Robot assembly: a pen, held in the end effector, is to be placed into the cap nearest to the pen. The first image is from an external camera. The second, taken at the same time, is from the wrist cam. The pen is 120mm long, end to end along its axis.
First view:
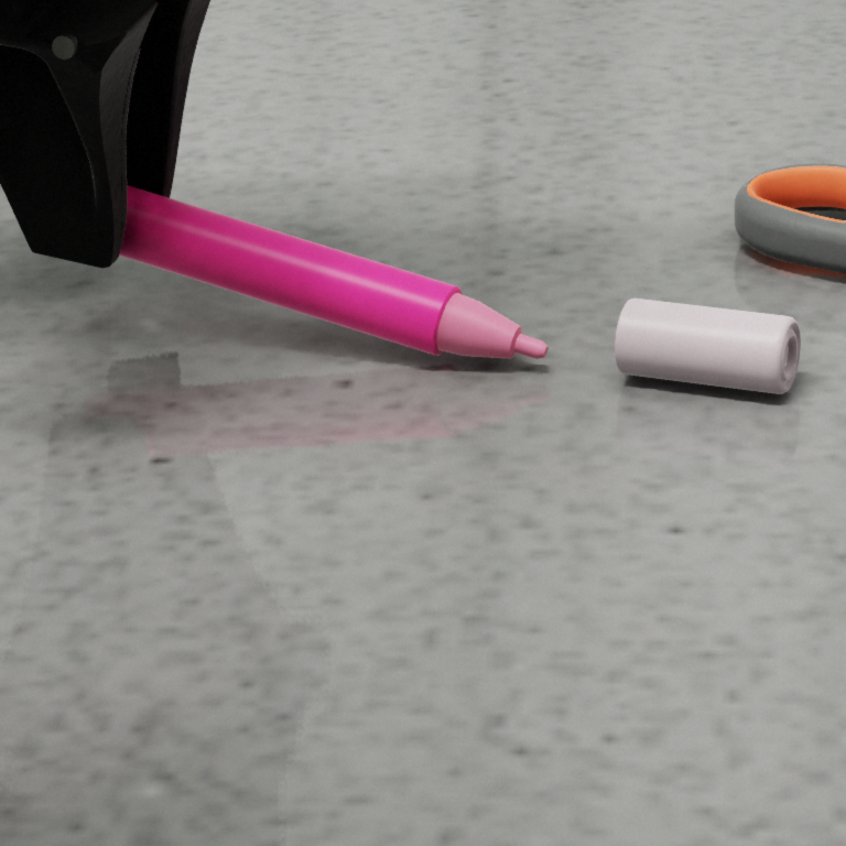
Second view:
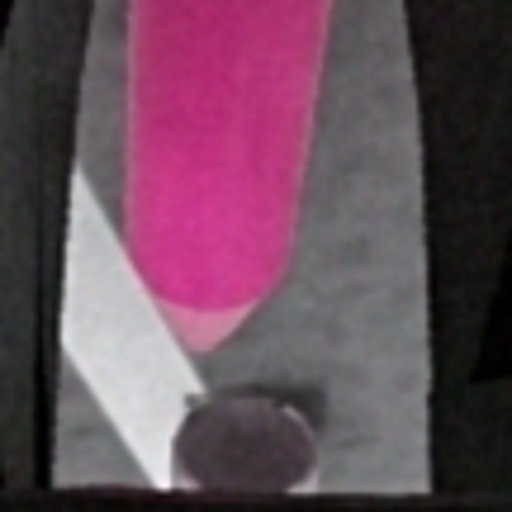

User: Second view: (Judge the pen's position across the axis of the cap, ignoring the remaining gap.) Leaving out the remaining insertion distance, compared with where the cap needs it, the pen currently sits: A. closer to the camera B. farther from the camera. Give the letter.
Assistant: B
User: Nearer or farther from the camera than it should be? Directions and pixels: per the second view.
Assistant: farther
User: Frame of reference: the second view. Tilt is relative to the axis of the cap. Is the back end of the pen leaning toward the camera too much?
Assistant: Yes
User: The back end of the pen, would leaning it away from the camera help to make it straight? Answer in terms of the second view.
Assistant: Yes
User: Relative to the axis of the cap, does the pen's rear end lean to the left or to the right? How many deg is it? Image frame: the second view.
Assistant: Right, 1.1°
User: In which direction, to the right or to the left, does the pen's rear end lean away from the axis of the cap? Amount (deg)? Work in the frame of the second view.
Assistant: Right, 1.1°
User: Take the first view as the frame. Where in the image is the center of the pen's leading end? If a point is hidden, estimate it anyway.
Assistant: (546, 351)
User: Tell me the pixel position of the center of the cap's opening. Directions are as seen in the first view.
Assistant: (628, 336)
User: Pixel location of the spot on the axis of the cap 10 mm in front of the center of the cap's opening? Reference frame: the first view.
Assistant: (583, 330)
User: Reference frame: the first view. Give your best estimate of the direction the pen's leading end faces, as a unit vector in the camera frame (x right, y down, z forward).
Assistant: [0.91, 0.30, -0.27]
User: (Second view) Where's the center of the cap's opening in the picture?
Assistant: (245, 449)
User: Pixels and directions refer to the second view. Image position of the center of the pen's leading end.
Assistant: (199, 340)
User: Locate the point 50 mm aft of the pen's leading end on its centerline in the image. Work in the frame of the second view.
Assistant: (221, 93)
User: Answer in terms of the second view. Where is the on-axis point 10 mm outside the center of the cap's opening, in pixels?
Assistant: (249, 400)
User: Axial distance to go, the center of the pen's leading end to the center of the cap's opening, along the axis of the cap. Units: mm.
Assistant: 16.9 mm
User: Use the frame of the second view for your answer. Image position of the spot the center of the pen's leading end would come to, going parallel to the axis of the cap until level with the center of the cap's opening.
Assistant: (195, 428)
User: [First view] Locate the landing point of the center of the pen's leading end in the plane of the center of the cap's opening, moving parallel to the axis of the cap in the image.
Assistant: (620, 361)
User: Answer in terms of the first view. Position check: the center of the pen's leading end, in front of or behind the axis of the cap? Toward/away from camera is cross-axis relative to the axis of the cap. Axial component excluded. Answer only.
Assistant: In front
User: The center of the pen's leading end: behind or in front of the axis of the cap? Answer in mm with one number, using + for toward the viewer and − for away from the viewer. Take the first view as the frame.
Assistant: 2.8
